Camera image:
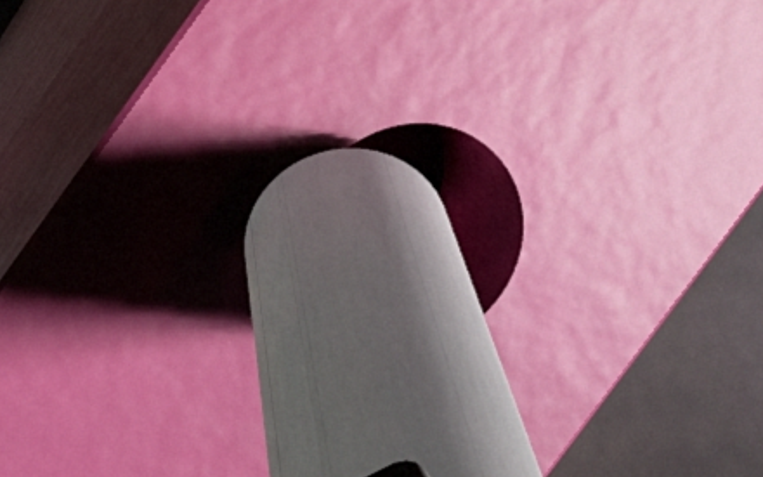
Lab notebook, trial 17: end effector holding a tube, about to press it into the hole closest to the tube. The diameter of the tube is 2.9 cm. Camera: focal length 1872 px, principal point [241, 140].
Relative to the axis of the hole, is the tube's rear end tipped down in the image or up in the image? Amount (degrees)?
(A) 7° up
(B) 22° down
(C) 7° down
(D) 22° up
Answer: C
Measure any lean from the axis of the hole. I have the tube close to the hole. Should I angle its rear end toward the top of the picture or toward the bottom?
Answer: Top
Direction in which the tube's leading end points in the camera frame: [-0.04, -0.36, 0.93]
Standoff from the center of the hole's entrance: 4 mm
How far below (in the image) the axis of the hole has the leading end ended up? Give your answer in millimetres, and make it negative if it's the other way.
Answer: -1
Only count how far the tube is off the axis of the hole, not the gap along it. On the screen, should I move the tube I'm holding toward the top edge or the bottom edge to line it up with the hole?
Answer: bottom
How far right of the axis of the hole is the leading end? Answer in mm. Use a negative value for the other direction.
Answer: -11
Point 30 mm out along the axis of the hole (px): [480, 306]
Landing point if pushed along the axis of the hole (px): [340, 235]
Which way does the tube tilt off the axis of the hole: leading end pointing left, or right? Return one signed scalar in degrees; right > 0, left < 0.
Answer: 9
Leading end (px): [347, 244]
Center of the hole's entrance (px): [411, 237]
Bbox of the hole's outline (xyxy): [297, 123, 523, 348]
